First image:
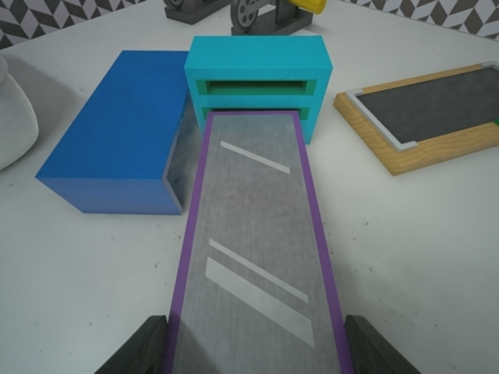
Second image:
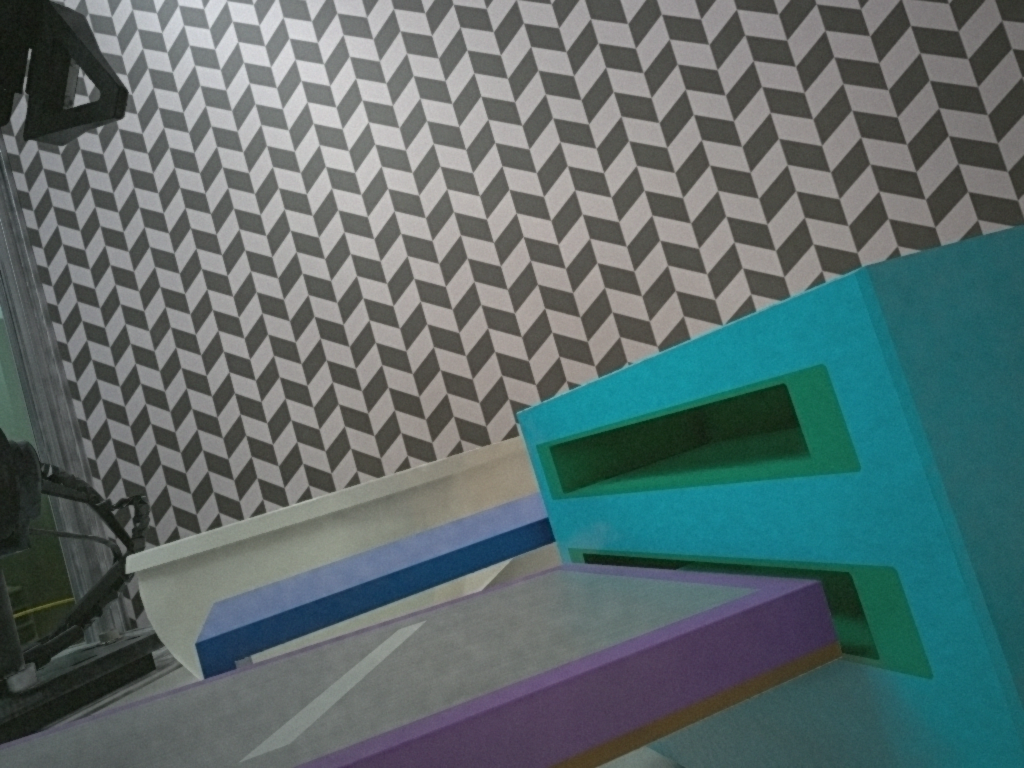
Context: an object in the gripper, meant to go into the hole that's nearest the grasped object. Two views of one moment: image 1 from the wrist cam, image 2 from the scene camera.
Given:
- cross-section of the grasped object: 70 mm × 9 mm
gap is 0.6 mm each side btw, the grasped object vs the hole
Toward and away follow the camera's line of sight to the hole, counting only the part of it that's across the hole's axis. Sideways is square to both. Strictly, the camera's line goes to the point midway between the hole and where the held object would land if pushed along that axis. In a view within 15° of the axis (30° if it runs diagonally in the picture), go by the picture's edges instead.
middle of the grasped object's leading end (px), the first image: (252, 115)
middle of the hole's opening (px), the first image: (255, 113)
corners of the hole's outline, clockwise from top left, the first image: (210, 108), (301, 108), (299, 119), (212, 118)
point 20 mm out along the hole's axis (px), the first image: (255, 131)
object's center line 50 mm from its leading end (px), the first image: (253, 161)
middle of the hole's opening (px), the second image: (688, 591)
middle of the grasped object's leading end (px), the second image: (669, 596)
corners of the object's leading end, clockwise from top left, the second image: (569, 562), (822, 579), (845, 657), (580, 606)
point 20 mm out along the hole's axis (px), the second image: (580, 639)
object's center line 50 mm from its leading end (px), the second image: (361, 707)
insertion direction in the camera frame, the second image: [0.89, -0.25, 0.38]
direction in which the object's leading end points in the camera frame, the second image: [0.90, -0.19, 0.38]
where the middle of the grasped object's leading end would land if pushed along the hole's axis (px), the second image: (680, 591)
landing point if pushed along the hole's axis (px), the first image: (252, 113)

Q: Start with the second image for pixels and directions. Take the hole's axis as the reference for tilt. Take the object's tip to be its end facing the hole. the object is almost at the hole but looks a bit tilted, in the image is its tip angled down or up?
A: its tip is angled down.

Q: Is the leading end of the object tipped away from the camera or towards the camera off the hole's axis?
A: away

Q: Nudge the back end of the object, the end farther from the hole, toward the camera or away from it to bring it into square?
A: Away from it

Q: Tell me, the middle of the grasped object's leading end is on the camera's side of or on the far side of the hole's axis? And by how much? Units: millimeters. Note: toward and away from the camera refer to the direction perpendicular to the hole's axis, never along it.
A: far side, 2.2 mm

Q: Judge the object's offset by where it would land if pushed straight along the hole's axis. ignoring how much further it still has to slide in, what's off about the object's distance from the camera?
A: it's too far

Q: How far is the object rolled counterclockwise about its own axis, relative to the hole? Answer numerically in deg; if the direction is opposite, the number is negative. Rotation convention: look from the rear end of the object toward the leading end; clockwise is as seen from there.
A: 1

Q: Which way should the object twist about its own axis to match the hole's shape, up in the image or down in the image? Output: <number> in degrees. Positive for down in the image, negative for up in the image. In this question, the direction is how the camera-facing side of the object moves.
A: 1
